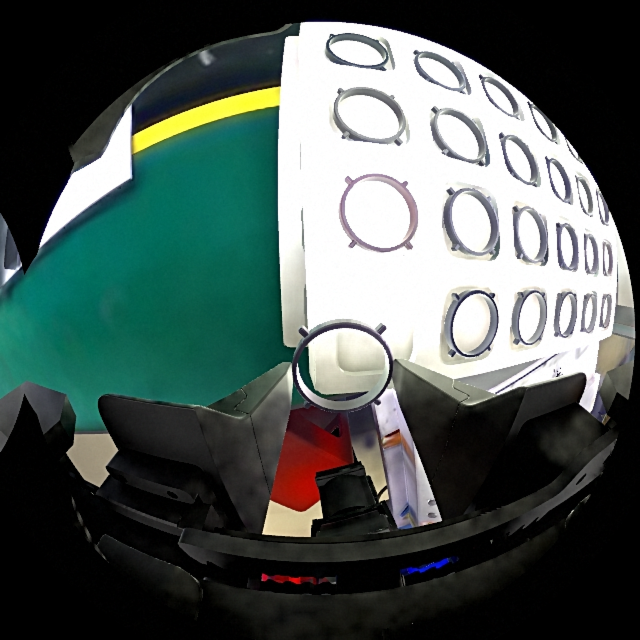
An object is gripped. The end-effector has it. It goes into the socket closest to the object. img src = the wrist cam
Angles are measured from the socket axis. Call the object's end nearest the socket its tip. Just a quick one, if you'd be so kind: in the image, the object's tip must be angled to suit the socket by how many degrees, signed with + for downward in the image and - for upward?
+7°
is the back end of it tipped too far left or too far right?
left
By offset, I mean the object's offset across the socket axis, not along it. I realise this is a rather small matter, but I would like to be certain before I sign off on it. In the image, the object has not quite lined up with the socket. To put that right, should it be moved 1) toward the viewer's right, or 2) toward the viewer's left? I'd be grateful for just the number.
1
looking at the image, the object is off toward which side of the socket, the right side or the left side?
the left side
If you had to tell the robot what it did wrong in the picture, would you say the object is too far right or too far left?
I'd say it's too far left.
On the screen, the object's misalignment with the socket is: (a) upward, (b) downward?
(b) downward
